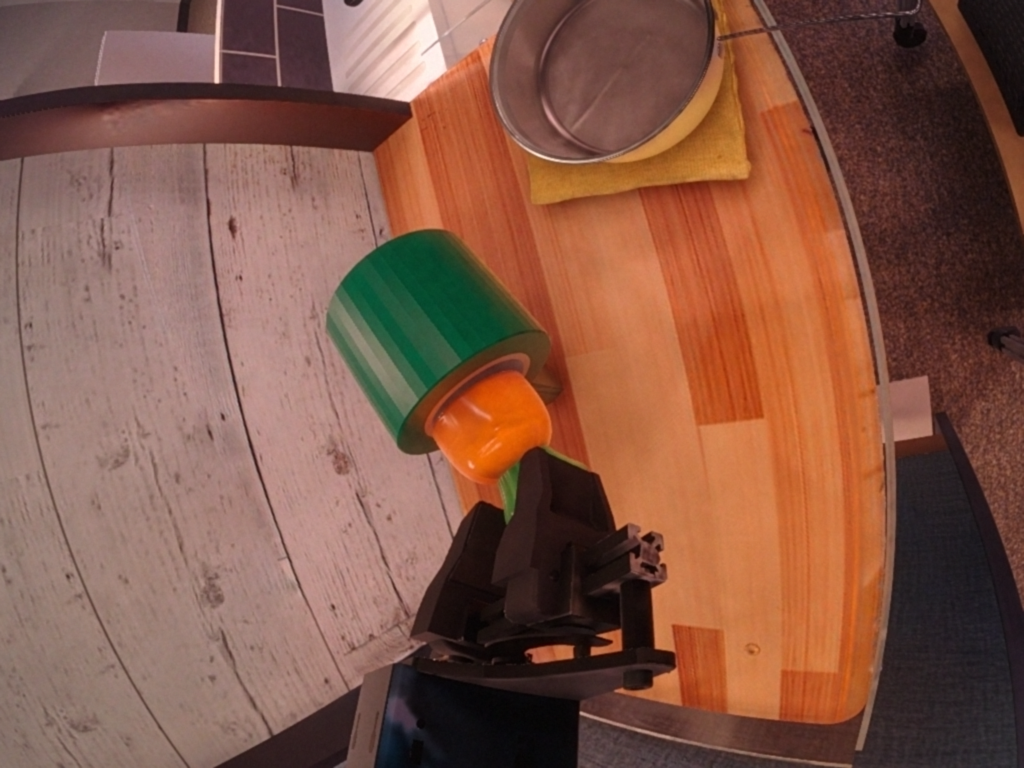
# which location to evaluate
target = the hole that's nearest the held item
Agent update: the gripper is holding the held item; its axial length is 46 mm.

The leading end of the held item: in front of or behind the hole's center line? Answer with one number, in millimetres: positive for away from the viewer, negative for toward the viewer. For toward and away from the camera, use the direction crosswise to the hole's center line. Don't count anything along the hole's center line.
3

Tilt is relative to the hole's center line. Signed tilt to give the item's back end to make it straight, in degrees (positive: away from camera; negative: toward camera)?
+3°
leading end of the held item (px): (477, 406)
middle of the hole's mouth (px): (478, 398)
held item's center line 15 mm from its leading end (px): (502, 440)
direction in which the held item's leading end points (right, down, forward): [-0.58, -0.73, 0.35]
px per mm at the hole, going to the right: 3.0
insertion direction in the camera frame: [-0.60, -0.74, 0.31]
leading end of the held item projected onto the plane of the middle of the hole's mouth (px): (474, 404)
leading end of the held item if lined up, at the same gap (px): (480, 401)
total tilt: 3°
